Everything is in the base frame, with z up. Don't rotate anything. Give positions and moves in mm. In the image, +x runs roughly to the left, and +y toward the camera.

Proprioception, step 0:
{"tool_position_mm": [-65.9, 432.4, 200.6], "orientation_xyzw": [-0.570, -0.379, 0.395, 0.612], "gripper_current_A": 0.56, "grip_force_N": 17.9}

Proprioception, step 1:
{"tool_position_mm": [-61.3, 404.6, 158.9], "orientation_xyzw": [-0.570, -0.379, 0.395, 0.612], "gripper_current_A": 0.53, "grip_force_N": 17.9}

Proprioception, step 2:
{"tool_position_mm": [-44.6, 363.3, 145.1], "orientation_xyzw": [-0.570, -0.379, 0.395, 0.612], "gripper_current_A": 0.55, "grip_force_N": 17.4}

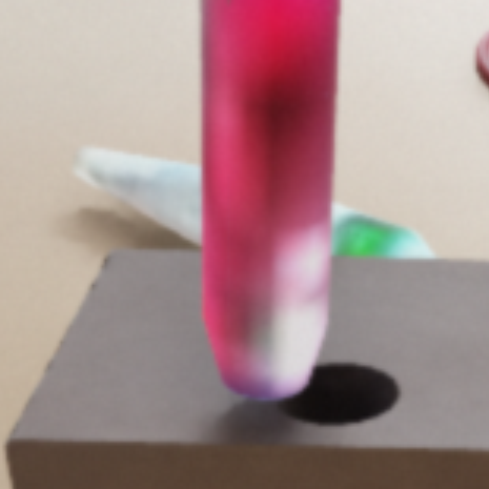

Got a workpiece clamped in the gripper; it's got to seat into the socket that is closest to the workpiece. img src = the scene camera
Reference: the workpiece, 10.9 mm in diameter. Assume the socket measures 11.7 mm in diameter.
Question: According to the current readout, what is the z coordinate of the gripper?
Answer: 145.1 mm
